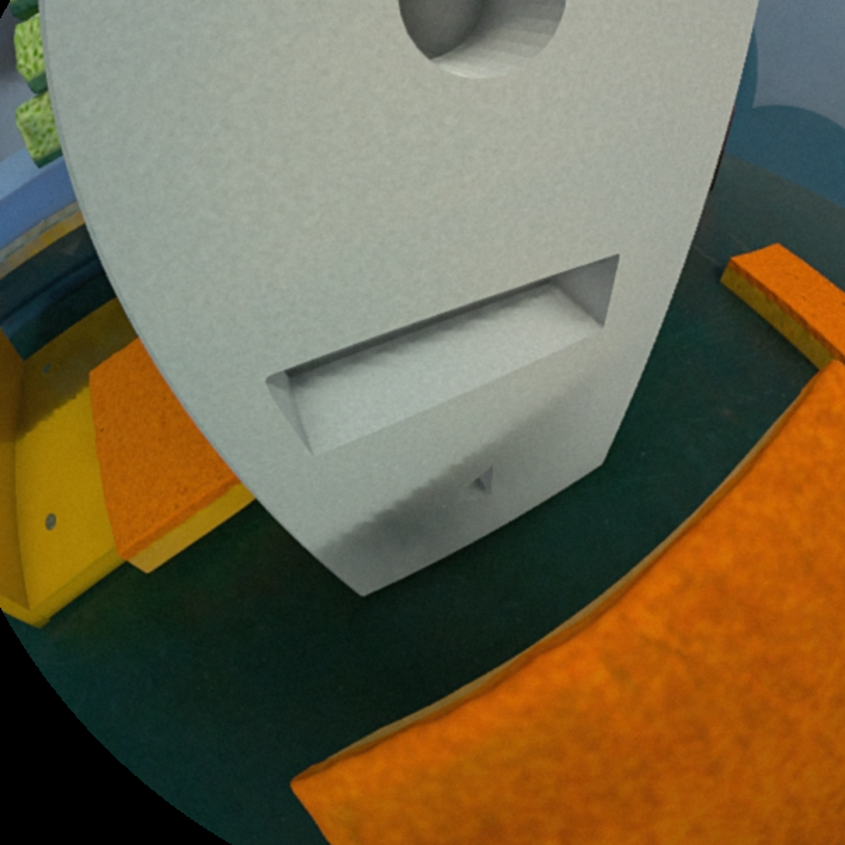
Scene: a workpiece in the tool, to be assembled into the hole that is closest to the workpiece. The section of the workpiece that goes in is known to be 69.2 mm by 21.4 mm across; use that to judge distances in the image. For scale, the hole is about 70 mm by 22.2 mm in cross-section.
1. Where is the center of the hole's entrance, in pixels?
x=473, y=350
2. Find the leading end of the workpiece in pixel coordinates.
x=608, y=585
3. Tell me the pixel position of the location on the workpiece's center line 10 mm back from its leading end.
x=673, y=653
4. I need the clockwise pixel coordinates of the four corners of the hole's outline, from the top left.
x=263, y=377, x=624, y=250, x=602, y=330, x=308, y=459
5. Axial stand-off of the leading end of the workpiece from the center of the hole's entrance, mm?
45.1 mm
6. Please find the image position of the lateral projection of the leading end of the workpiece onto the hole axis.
x=649, y=555
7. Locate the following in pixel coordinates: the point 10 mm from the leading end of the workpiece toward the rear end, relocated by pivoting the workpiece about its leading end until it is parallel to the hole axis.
x=673, y=655
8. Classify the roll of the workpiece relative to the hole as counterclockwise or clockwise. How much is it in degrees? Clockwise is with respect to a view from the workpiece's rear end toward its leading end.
Counterclockwise, 11 degrees
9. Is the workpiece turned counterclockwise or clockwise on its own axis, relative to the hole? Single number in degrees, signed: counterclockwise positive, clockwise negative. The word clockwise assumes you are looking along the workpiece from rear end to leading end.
11
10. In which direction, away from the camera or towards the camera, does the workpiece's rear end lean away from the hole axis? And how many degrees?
Away, 3 degrees
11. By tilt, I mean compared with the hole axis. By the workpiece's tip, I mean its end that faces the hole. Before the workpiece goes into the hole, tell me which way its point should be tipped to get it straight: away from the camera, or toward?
Away
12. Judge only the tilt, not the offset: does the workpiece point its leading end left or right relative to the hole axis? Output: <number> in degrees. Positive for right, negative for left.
0
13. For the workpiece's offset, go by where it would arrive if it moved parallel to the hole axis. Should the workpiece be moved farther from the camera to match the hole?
Yes
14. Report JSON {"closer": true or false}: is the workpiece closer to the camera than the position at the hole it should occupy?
{"closer": true}
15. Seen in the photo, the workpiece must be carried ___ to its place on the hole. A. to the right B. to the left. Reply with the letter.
A
